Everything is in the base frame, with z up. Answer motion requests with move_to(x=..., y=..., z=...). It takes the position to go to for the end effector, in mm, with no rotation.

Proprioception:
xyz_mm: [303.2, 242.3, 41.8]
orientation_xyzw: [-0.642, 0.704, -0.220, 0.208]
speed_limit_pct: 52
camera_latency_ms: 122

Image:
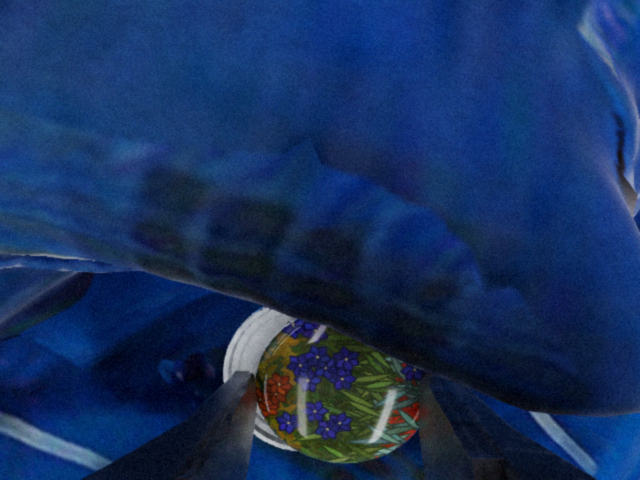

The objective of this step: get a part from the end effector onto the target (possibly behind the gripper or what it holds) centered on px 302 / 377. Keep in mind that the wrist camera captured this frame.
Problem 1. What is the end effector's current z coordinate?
41.8
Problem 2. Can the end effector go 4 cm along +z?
move_to(x=303.2, y=242.3, z=81.8)
